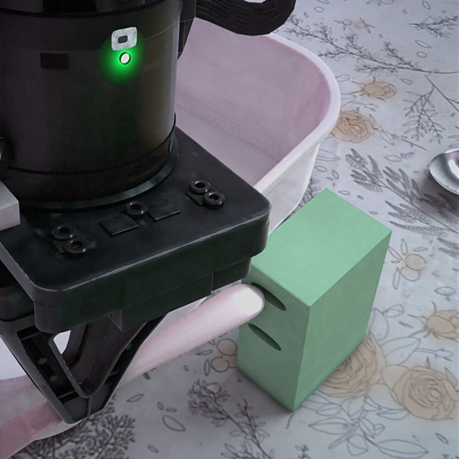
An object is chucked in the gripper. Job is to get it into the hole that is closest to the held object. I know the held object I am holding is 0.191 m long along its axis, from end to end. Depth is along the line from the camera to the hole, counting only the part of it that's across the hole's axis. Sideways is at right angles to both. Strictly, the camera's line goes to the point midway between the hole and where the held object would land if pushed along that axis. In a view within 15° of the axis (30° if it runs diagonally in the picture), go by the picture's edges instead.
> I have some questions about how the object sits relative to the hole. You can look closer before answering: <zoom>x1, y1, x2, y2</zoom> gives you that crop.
<zoom>90, 200, 330, 440</zoom>
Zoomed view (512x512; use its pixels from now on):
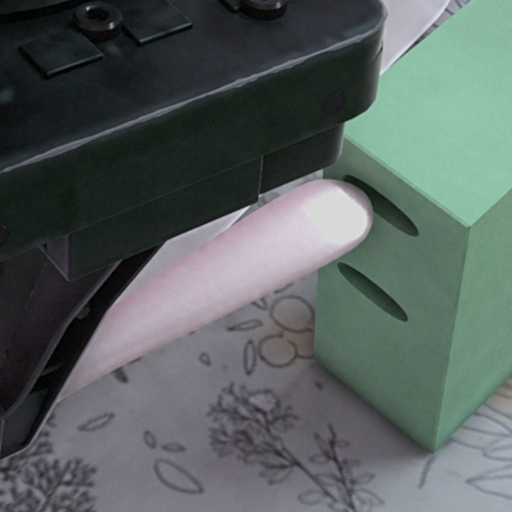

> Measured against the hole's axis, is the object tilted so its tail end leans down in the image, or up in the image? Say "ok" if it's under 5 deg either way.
up

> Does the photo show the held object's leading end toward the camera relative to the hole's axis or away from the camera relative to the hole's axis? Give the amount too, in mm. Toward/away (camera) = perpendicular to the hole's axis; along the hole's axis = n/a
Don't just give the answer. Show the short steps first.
Leading end at [365, 194], hole at [380, 204]
Gap along the axis ≈ 2.1 mm
Pushed straight in, it lands at [372, 187]
Its miss has a component of 5.6 px toward the camera
Scale that way ≈ 2.66 px/mm
Offset = 5.6 / 2.66 = 2.1 mm
So: toward, 2.1 mm

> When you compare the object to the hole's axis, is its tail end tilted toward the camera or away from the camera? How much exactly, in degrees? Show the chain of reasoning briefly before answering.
If it were straight, the object would be seen about 62° from end-on
It's seen about 66° from end-on
Its tail end leans 66 - 62 = 4° away from the camera, so its leading end points toward the camera
So: away, 4 deg

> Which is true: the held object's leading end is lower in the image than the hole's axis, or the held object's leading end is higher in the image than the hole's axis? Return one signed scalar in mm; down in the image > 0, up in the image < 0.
-3.2
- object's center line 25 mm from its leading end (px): [249, 261]
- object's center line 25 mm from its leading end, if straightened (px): [267, 279]
